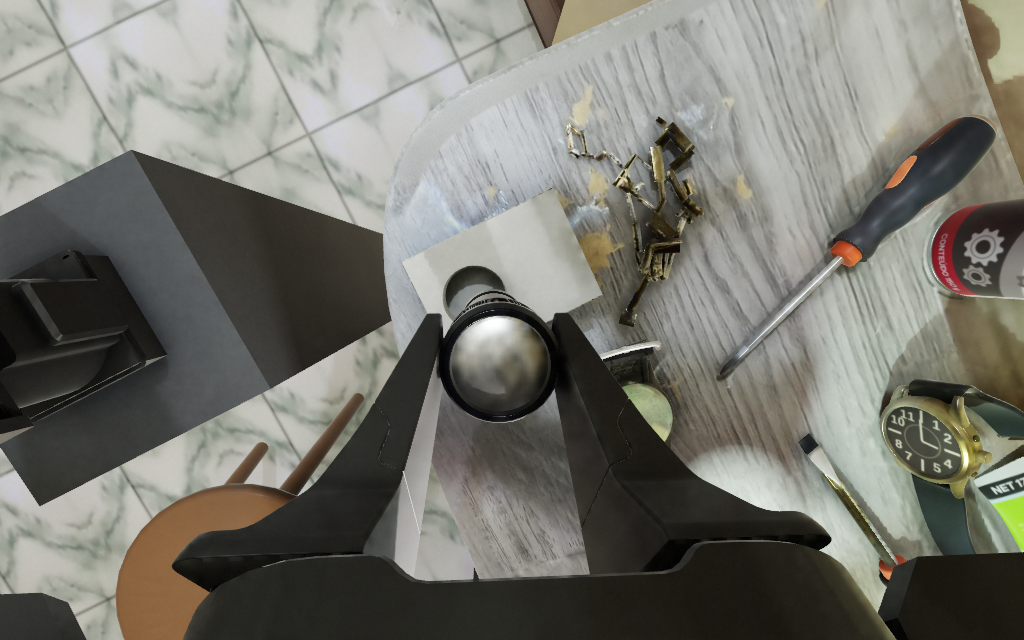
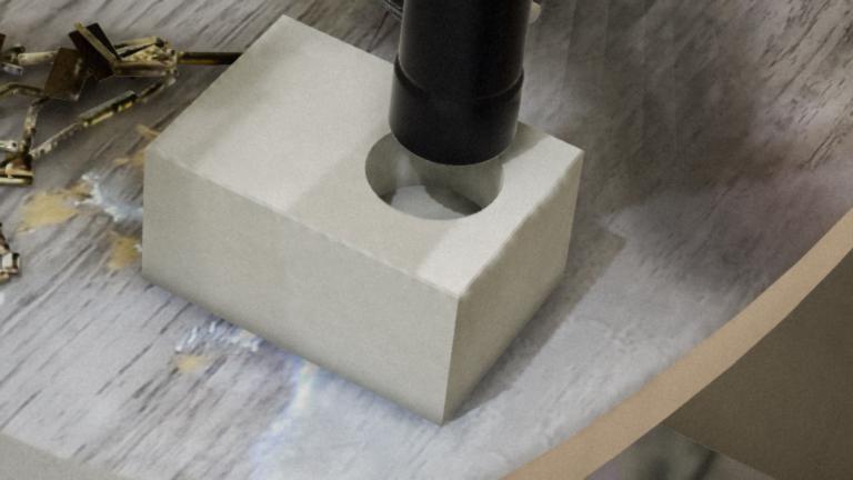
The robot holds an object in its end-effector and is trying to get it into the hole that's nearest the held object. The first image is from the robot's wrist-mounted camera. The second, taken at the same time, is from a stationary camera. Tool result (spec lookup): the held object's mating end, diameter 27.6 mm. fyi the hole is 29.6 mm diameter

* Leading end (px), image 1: (492, 319)
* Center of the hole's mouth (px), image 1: (474, 297)
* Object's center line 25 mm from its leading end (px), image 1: (494, 326)
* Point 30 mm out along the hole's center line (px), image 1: (473, 302)
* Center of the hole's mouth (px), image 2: (434, 171)
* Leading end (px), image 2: (451, 123)
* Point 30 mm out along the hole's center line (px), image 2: (447, 64)
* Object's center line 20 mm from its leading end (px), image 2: (461, 52)
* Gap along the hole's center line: 3 mm
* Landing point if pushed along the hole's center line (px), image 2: (450, 133)
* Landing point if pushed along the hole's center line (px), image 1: (492, 318)

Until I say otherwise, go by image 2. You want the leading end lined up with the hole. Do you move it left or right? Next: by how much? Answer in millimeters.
2 mm left

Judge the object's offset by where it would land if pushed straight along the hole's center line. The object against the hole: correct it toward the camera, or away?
toward the camera

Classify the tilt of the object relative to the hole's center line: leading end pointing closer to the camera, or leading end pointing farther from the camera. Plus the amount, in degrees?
1 deg closer

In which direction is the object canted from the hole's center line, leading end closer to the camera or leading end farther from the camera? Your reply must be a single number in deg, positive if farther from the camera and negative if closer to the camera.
-1
